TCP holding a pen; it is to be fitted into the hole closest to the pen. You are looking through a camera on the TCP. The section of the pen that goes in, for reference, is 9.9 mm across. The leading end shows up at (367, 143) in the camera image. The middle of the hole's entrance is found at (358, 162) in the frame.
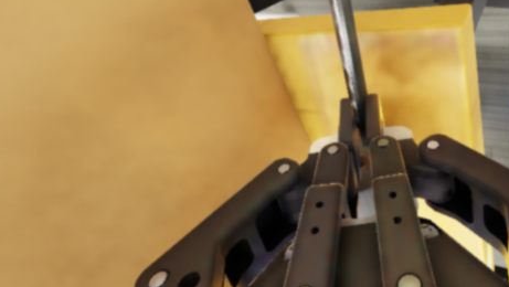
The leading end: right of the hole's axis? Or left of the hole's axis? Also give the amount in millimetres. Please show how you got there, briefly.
Leading end at (367, 143), hole at (358, 162)
Gap along the axis ≈ 11.3 mm
Pushed straight in, it lands at (374, 160)
Its miss has a component of 15.6 px right
Scale that way ≈ 1.86 px/mm
Offset = 15.6 / 1.86 = 8.4 mm
Answer: 8.4 mm right

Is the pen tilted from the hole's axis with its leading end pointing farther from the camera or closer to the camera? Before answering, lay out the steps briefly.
Leading end at (367, 143)
50 mm back along its center line: (350, 55)
If it were straight, that would be at (335, 57)
The difference has a component of 2.0 px closer to the camera
At about 0.59 px/mm, that's 2.0 / 0.59 = 3.4 mm
Its back end leans asin(3.4 / 50) = 4° that way, so its leading end points farther from the camera
Answer: Farther

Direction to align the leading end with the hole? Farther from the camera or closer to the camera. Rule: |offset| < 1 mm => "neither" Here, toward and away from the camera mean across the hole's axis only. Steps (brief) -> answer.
Leading end at (367, 143), hole at (358, 162)
Gap along the axis ≈ 11.3 mm
Pushed straight in, it lands at (374, 160)
Its miss has a component of 5.0 px closer to the camera
Scale that way ≈ 1.06 px/mm
Offset = 5.0 / 1.06 = 4.7 mm
Answer: Farther

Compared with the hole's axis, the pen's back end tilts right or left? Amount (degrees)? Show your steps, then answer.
Leading end at (367, 143)
50 mm back along its center line: (350, 55)
If it were straight, that would be at (335, 57)
The difference has a component of 15.0 px right
At about 2.08 px/mm, that's 15.0 / 2.08 = 7.2 mm
Its back end leans asin(7.2 / 50) = 8° that way, so its leading end points left
Answer: 8° right
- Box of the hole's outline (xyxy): [348, 155, 367, 169]
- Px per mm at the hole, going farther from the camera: 1.0
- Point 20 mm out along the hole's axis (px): (346, 131)
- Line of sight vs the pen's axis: 56°
